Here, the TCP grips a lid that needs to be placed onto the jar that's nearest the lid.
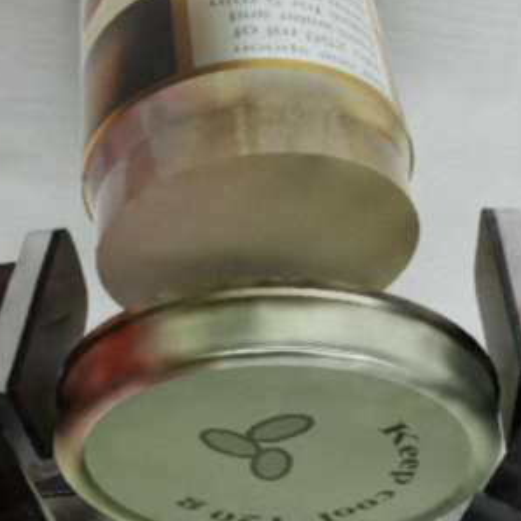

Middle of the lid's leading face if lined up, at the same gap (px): [285, 435]
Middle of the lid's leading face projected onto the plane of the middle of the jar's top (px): [254, 225]
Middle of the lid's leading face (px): [279, 409]
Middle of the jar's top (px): [261, 258]
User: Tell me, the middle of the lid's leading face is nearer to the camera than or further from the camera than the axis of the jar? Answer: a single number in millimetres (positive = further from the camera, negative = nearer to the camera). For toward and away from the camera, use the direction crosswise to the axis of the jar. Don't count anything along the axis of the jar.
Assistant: -11.8
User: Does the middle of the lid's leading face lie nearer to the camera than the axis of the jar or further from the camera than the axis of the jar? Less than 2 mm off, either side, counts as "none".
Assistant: Nearer
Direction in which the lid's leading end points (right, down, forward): [-0.01, -0.77, 0.64]
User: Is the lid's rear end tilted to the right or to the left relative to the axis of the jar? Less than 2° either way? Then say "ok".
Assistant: Left
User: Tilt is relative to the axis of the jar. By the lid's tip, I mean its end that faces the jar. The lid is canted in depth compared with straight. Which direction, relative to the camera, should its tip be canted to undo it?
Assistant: Toward the camera
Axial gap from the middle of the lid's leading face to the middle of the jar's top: 39.3 mm
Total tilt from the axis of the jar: 9.3°
